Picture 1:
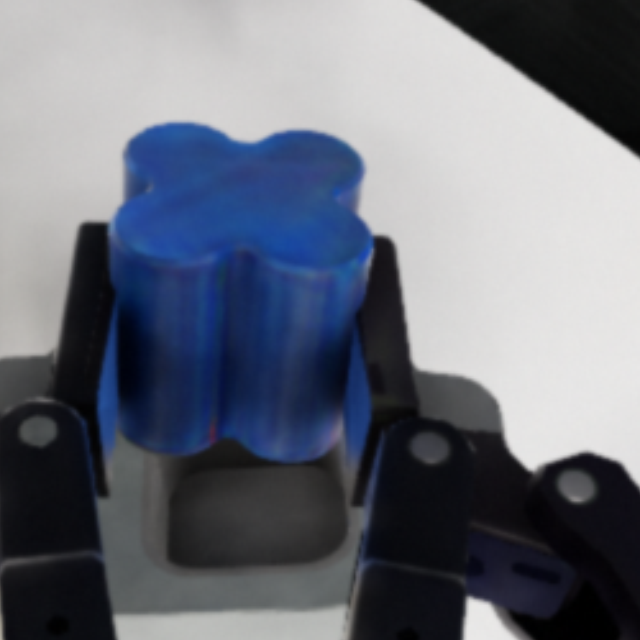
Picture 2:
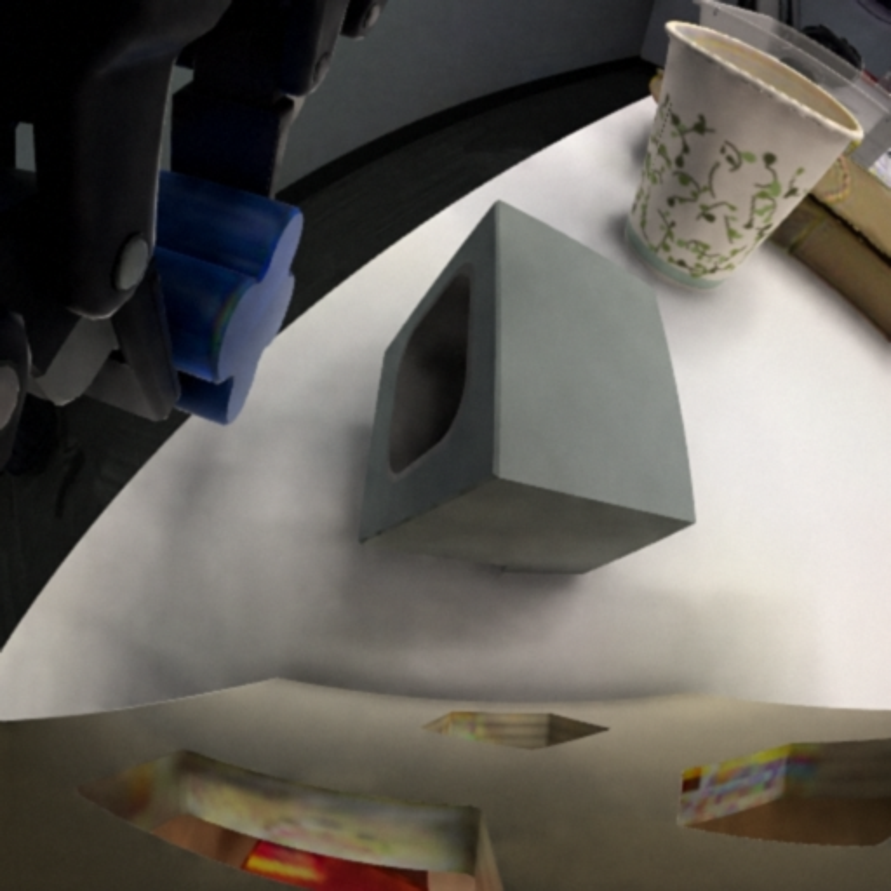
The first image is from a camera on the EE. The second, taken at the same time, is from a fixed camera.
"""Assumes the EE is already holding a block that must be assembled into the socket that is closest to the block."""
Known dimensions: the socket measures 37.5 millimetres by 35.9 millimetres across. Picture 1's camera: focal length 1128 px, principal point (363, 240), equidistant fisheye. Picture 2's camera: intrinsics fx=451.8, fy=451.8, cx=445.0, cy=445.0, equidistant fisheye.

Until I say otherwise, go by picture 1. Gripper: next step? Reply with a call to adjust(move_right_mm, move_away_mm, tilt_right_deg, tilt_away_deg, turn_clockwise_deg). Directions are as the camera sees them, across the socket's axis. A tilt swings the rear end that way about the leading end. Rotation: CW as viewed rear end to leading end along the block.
adjust(0.4, 2.1, -9, -5, -1)
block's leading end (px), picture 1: (229, 383)
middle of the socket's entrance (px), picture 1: (248, 485)
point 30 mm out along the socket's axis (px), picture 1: (232, 389)
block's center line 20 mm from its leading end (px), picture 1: (234, 292)
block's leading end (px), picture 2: (262, 320)
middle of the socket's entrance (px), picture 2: (425, 374)
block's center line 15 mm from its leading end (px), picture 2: (193, 297)
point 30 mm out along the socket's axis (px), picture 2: (282, 331)
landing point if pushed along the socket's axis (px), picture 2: (430, 370)
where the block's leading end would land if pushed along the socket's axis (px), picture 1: (247, 495)
